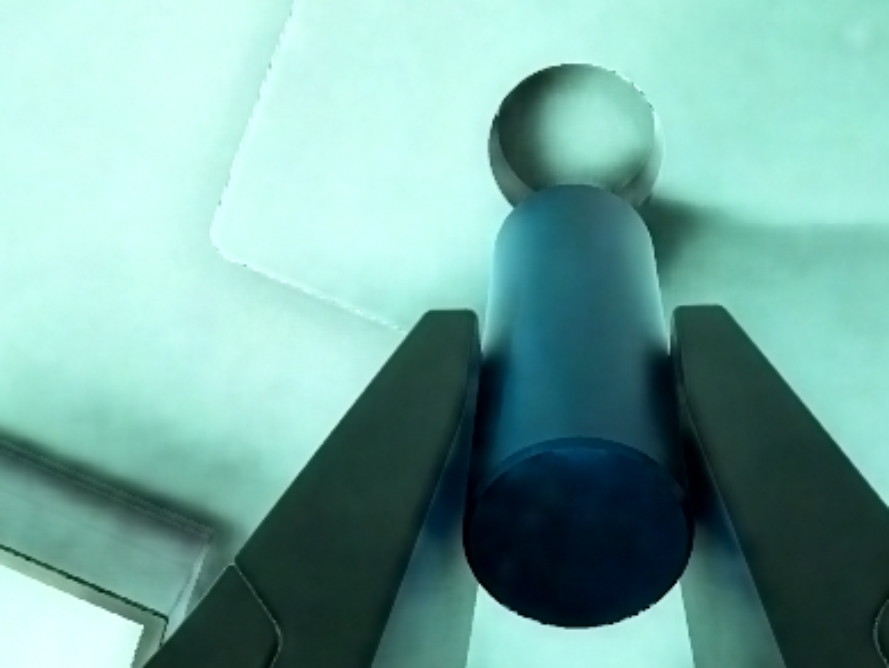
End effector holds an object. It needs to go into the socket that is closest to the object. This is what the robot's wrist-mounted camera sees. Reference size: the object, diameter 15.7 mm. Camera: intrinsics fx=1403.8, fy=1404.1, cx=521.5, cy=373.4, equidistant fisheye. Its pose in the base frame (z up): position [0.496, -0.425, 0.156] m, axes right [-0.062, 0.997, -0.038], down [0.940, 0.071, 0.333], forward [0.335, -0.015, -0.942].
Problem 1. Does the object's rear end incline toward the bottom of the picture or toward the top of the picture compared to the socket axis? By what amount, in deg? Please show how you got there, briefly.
Leading end at [573, 257]
30 mm back along its center line: [576, 405]
If it were straight, that would be at [571, 355]
The difference has a component of 50.8 px toward the bottom of the picture
At about 12.01 px/mm, that's 50.8 / 12.01 = 4.2 mm
Its rear end leans asin(4.2 / 30) = 8° that way, so its leading end points toward the top of the picture
=> Down, 8°
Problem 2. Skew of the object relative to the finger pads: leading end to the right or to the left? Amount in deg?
0°
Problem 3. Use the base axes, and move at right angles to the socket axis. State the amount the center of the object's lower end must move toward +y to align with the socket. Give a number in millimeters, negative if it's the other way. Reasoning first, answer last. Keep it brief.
Move to the right ≈ 0.1 mm, along [-0.06, 1.00, 0.00]
Move toward the bottom of the picture ≈ -10.5 mm, along [1.00, 0.06, 0.00]
y: 0.1 × 1.0 + -10.5 × 0.06 = -0.5 mm
=> -0.5
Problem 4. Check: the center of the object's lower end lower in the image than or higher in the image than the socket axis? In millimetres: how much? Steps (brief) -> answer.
Leading end at [573, 257], socket at [575, 148]
Gap along the axis ≈ 1.6 mm
Pushed straight in, it lands at [573, 253]
Its miss has a component of 104.5 px toward the bottom of the picture
Scale that way ≈ 9.92 px/mm
Offset = 104.5 / 9.92 = 10.5 mm
=> Lower, 10.5 mm
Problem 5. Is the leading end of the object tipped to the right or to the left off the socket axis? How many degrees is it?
Left, 1°
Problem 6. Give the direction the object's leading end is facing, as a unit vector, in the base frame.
[-0.14, -0.02, -0.99]
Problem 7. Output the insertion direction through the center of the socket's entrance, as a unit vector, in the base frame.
[0.00, 0.00, -1.00]
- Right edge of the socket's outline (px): [662, 150]
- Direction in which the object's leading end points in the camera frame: [0.03, -0.46, 0.89]
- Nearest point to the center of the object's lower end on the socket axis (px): [575, 151]
